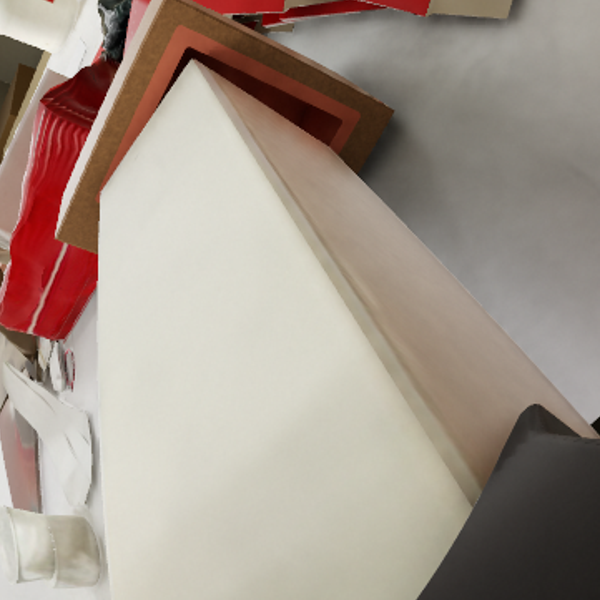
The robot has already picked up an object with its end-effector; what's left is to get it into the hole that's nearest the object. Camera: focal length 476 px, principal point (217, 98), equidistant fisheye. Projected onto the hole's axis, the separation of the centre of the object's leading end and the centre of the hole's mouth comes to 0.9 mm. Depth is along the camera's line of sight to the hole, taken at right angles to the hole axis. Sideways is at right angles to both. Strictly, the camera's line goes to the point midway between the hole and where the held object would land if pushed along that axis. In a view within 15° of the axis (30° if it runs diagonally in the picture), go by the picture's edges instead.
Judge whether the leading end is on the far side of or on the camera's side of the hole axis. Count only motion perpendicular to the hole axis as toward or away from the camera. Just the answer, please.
far side
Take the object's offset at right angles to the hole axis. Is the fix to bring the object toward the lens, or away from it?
Toward the lens, 3.1 mm.
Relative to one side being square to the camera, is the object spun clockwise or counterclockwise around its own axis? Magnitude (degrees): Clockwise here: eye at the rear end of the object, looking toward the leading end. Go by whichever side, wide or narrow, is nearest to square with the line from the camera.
33.3° counterclockwise
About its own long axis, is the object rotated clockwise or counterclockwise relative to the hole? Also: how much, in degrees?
8.1° clockwise
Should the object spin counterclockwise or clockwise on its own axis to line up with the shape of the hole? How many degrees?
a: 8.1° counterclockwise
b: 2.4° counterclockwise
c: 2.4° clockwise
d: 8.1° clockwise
a
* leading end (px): (218, 171)
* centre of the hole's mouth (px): (231, 158)
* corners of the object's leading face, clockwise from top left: (191, 56), (330, 148), (240, 261), (99, 193)
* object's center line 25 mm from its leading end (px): (230, 198)
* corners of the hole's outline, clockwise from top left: (187, 45), (343, 120), (267, 247), (114, 195)
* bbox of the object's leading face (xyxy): [99, 56, 330, 261]
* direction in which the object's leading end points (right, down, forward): [-0.20, -0.31, 0.93]
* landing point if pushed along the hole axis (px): (218, 170)
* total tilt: 0.7°
